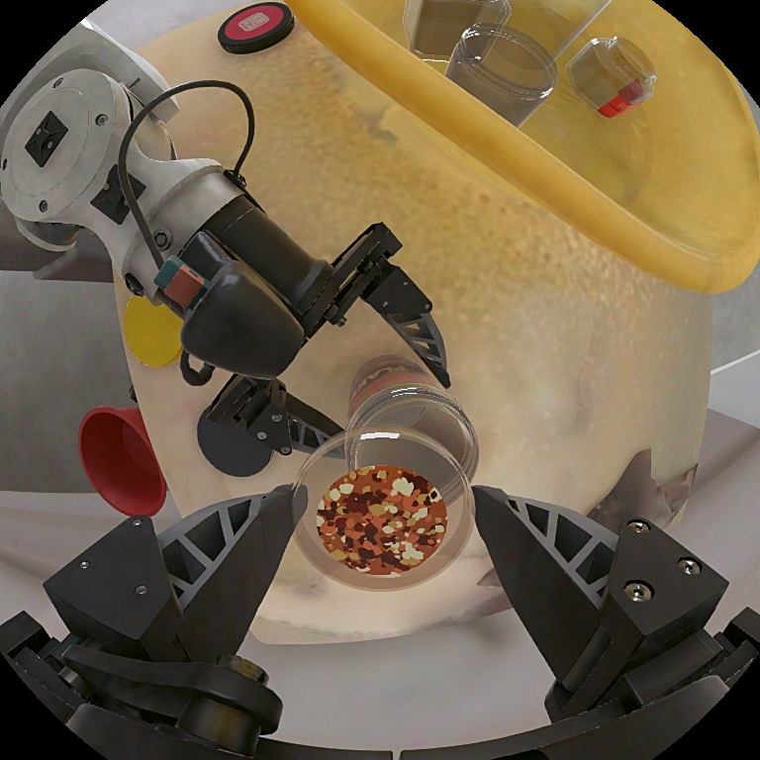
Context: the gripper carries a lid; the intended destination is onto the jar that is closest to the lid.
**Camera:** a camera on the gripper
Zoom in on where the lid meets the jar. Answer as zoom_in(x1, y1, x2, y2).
zoom_in(220, 340, 560, 680)
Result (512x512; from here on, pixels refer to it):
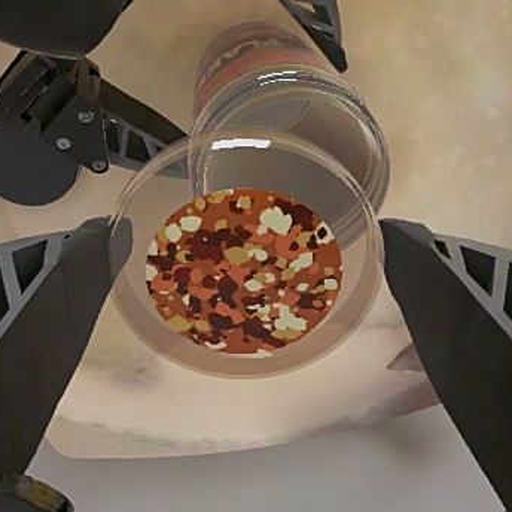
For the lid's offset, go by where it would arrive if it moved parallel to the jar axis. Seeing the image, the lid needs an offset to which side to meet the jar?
The right
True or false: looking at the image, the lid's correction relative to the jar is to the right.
True
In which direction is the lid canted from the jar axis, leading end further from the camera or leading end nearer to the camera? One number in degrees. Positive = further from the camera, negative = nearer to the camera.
7
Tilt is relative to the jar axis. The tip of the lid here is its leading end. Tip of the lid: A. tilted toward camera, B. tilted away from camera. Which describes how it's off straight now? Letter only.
B
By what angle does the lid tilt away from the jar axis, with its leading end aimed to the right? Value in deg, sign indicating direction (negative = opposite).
2
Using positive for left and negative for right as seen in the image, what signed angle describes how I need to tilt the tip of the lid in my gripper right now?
2°
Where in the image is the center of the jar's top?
(296, 188)
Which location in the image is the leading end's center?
(243, 254)
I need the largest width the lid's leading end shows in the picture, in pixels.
265 px
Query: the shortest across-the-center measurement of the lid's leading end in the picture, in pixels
231 px
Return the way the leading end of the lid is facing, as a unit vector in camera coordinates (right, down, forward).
[0.00, -0.09, 1.00]
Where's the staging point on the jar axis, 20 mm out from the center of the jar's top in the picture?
(309, 224)
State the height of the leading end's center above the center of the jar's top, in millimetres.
25 mm
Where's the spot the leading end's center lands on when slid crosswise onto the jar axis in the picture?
(313, 234)
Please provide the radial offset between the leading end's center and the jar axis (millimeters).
18 mm
